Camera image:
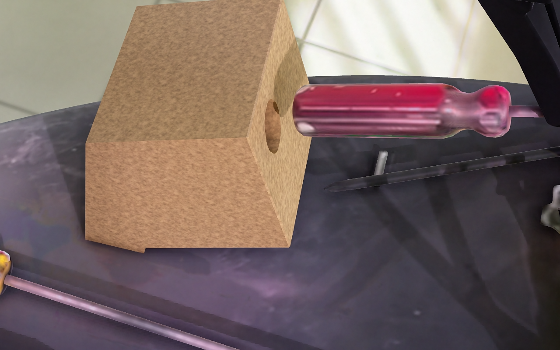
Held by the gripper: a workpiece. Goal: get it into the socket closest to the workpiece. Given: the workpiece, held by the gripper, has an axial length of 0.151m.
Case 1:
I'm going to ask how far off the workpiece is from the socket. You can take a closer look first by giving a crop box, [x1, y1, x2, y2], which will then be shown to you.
[240, 0, 510, 270]
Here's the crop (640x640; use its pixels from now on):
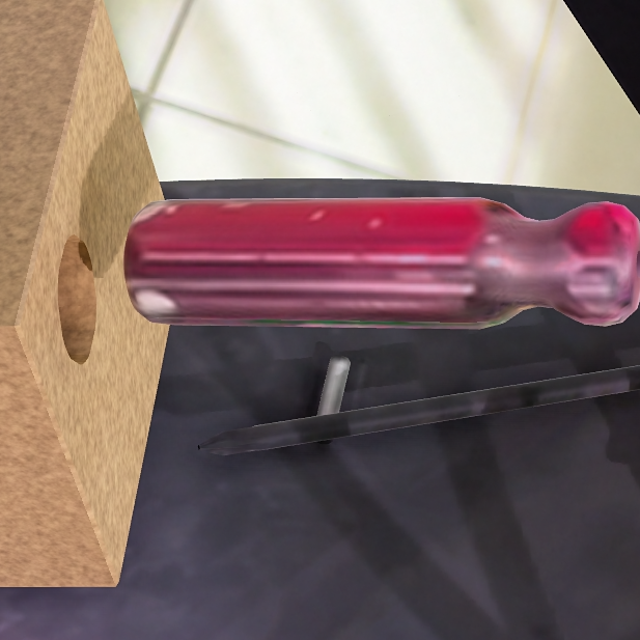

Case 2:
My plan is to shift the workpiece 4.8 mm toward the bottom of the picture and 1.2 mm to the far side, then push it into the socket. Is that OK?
No. Tilt the workpiece's tail end 3° toward the top of the picture and 5° to the far side, pivoting on its leading end. Then make that move, and slide it straight in.

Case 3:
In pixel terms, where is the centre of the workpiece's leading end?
(131, 262)

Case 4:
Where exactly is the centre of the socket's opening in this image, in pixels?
(77, 299)

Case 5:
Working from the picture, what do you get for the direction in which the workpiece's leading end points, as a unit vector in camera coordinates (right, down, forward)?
[-0.93, -0.03, 0.37]

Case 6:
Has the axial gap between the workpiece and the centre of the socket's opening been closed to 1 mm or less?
no

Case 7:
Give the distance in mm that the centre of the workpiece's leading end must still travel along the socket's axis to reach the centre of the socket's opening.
8.2 mm

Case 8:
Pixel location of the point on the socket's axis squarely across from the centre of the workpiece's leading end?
(135, 297)

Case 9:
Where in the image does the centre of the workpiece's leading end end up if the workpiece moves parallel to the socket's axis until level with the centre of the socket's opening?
(73, 264)
